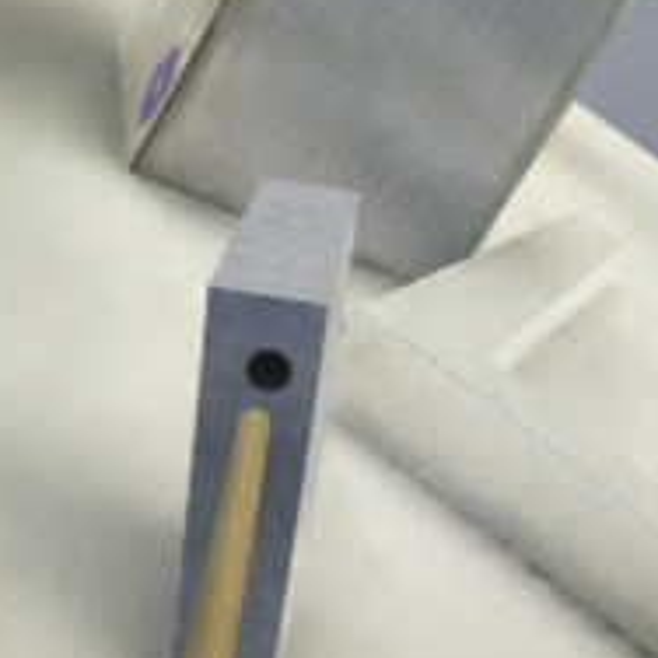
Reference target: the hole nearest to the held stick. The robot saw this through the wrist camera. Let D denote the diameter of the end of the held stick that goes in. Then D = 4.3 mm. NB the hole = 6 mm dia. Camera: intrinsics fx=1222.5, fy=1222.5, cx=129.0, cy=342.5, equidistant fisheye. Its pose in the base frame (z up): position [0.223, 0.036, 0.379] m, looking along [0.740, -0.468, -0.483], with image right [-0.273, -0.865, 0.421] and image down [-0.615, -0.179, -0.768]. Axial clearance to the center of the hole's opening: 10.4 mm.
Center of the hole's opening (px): [268, 370]
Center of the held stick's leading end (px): [254, 419]
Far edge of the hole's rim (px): [261, 390]
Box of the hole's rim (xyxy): [245, 349, 291, 391]
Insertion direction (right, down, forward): [0.25, -0.41, 0.88]
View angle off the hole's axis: 27°
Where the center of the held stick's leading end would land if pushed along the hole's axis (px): [267, 382]
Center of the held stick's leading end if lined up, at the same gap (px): [255, 407]
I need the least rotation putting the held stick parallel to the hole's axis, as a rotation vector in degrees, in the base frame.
[2, 3, -6]
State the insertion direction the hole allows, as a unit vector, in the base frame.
[0.83, -0.55, 0.00]
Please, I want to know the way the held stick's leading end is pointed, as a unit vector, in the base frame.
[0.88, -0.46, 0.07]
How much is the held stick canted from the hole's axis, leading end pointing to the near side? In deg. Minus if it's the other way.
5
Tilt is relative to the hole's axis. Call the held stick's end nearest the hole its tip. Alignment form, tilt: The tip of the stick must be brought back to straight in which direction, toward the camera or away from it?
The tip must be brought back 5° away from the camera.
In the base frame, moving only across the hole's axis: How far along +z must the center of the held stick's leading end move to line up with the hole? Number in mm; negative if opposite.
1.5
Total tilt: 7°
